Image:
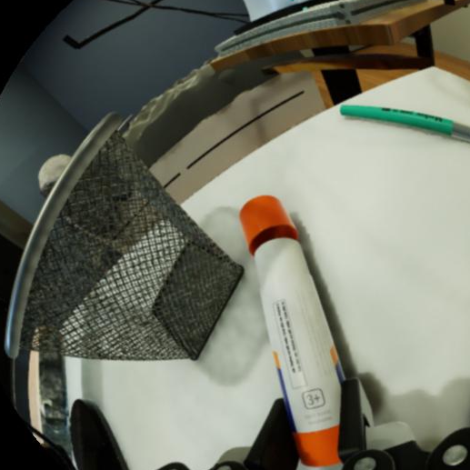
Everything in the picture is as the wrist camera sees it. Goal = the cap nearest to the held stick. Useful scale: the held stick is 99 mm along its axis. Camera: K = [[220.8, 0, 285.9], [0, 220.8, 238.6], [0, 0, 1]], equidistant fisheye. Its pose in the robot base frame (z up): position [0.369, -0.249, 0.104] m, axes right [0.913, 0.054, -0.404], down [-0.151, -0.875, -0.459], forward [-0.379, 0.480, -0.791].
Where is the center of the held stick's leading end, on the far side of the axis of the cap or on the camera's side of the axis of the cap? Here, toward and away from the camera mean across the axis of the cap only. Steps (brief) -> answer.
Leading end at (278, 253), cap at (274, 243)
Gap along the axis ≈ 4.8 mm
Pushed straight in, it lands at (275, 246)
Its miss has a component of 3.2 px away from the camera
Scale that way ≈ 1.12 px/mm
Offset = 3.2 / 1.12 = 2.9 mm
Final answer: far side

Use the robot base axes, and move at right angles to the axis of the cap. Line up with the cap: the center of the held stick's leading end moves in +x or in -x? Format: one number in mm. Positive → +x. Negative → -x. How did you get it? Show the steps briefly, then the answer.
Move right ≈ 0.1 mm, along [0.88, 0.42, -0.24]
Move away from the camera ≈ -2.8 mm, along [-0.22, -0.10, -0.97]
x: 0.1 × 0.88 + -2.8 × -0.22 = 0.7 mm
Final answer: 0.7

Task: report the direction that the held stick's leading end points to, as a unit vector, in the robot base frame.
[-0.32, 0.95, -0.04]

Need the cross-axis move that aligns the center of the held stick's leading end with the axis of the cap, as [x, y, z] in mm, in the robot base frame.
[0.7, 0.3, 2.7]

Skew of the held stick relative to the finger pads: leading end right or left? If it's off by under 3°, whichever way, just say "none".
none

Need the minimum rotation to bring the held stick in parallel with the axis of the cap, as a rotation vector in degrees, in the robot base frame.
[2, 1, 7]

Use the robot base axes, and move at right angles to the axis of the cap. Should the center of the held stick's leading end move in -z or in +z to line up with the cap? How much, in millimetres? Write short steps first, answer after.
Move right ≈ 0.1 mm, along [0.88, 0.42, -0.24]
Move away from the camera ≈ -2.8 mm, along [-0.22, -0.10, -0.97]
z: 0.1 × -0.24 + -2.8 × -0.97 = 2.7 mm
Final answer: +z, 2.7 mm

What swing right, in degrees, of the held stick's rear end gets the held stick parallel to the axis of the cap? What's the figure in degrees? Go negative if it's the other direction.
7

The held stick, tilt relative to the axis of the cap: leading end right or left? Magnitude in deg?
right, 7°

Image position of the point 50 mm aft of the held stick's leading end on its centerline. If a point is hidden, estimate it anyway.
(302, 347)

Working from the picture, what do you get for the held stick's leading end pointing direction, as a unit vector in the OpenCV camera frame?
[-0.23, -0.76, 0.61]

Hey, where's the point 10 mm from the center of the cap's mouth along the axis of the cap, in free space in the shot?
(280, 258)

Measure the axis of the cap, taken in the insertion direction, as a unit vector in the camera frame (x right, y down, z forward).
[-0.35, -0.73, 0.59]

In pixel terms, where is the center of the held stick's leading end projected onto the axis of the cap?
(277, 250)
